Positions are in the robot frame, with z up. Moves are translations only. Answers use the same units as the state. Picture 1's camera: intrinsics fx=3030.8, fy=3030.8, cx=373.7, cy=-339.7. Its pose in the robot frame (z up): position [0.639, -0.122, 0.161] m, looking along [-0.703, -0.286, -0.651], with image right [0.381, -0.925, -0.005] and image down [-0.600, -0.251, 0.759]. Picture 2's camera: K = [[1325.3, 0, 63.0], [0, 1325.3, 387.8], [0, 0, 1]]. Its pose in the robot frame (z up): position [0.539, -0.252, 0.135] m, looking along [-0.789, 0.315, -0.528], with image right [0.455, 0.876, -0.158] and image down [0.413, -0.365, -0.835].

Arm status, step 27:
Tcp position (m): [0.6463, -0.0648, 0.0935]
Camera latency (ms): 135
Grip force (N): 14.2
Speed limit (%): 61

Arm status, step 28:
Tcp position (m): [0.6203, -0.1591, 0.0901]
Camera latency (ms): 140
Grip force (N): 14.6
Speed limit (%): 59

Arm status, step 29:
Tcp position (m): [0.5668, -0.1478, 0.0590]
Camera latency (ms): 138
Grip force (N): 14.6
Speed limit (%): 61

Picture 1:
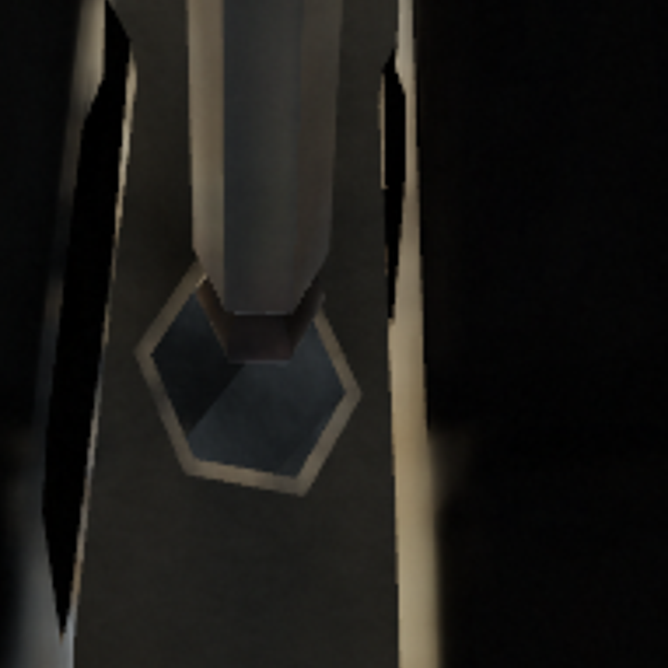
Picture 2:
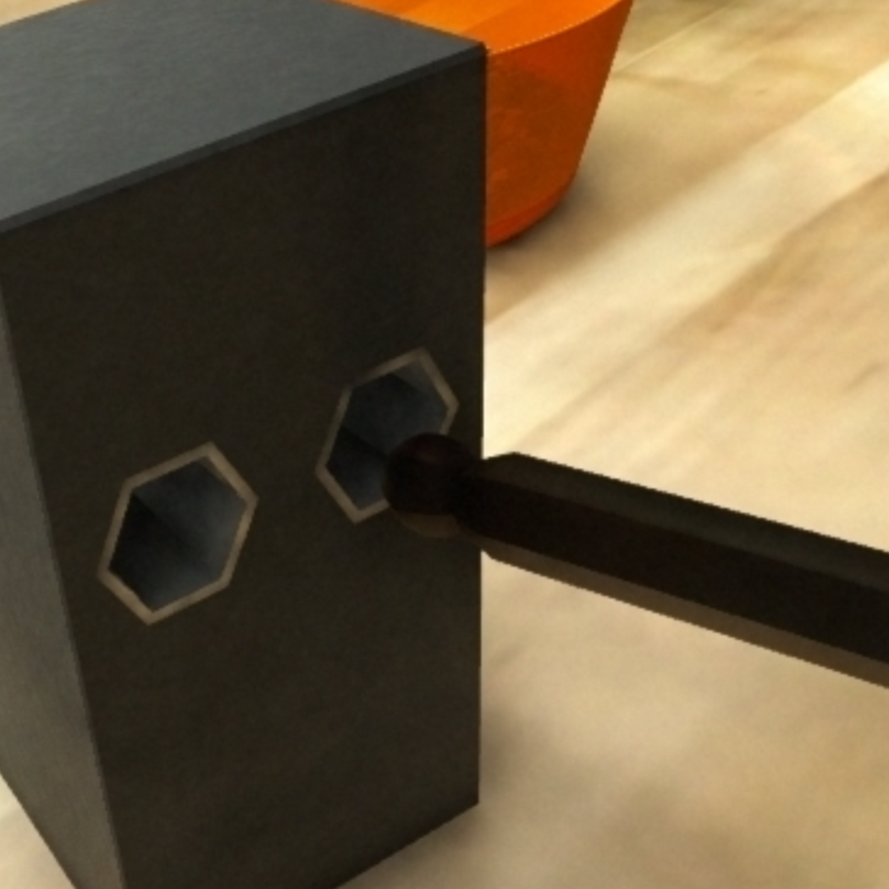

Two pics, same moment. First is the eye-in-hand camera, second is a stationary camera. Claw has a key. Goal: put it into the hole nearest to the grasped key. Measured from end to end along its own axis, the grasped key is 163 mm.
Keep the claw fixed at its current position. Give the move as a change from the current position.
[0.0000, 0.0000, 0.0000]
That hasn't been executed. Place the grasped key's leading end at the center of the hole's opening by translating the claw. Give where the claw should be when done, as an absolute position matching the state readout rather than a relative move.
[0.5656, -0.1476, 0.0626]
